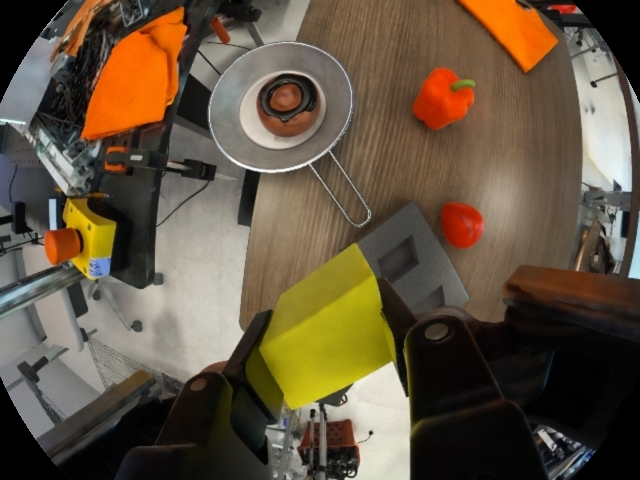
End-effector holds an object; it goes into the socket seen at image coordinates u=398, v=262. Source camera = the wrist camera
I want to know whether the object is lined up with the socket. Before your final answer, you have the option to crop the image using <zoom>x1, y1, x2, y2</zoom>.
<zoom>150, 130, 440, 420</zoom>
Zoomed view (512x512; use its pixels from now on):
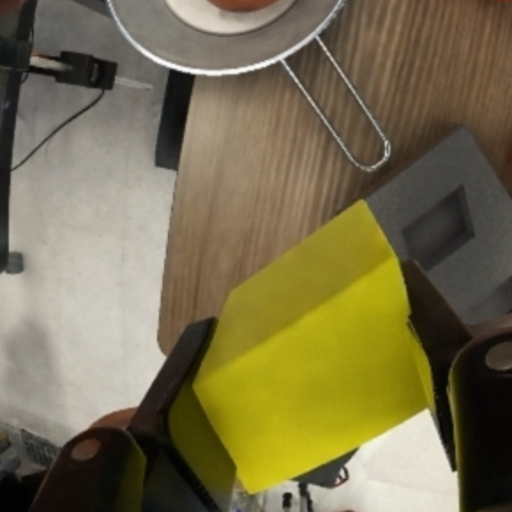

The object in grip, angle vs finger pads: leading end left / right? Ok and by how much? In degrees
0°

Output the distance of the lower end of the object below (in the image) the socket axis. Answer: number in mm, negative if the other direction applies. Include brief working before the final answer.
Leading end at (312, 298), socket at (439, 233)
Gap along the axis ≈ 115.1 mm
Pushed straight in, it lands at (312, 207)
Its miss has a component of 26.2 px up in the image
Scale that way ≈ 1.9 px/mm
Offset = 26.2 / 1.9 = 13.8 mm
Answer: -13.8

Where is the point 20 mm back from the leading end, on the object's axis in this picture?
(311, 340)

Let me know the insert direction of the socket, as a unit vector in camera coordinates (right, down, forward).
[0.03, -0.16, 0.99]

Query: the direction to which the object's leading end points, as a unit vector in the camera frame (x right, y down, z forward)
[0.03, -0.19, 0.98]

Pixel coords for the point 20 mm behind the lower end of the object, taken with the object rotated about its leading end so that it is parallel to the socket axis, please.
(311, 338)
